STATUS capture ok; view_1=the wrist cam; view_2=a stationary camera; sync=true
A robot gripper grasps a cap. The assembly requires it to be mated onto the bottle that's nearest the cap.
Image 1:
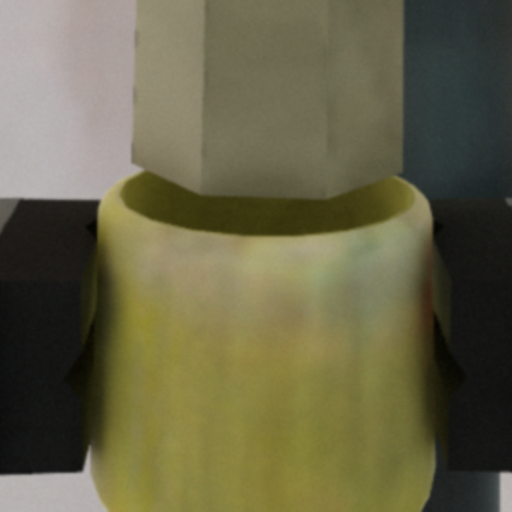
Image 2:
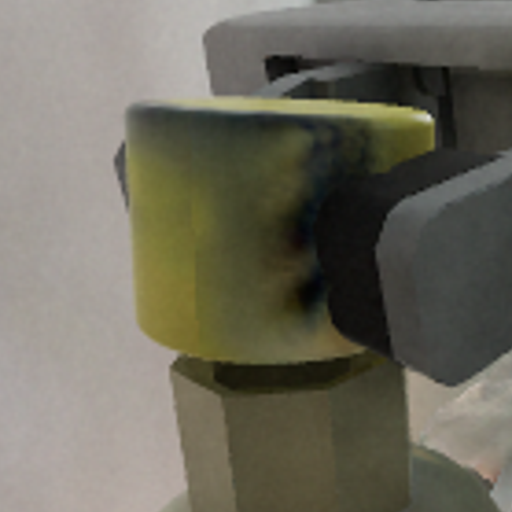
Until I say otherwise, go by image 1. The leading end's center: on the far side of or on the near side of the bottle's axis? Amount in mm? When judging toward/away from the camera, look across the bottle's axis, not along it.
Near side, 0.1 mm

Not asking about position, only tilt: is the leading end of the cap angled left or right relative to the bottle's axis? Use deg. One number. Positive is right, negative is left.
0

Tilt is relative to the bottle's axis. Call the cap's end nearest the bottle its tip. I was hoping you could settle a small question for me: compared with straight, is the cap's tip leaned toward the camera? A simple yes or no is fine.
No

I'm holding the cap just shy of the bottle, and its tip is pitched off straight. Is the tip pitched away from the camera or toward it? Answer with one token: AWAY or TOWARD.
AWAY
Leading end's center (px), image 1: (265, 188)
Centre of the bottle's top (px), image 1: (268, 150)
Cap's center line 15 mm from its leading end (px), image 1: (263, 345)
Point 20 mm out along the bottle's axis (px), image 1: (265, 350)
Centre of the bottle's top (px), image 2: (295, 341)
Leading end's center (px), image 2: (291, 312)
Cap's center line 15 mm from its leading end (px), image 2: (289, 191)
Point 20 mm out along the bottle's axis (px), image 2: (279, 182)
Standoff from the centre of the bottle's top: 3.8 mm
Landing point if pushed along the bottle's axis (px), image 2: (294, 340)
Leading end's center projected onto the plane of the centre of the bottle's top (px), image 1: (265, 151)

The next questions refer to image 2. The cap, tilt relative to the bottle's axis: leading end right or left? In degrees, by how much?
Left, 4 degrees

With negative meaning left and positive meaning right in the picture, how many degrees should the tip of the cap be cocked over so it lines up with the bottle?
4°
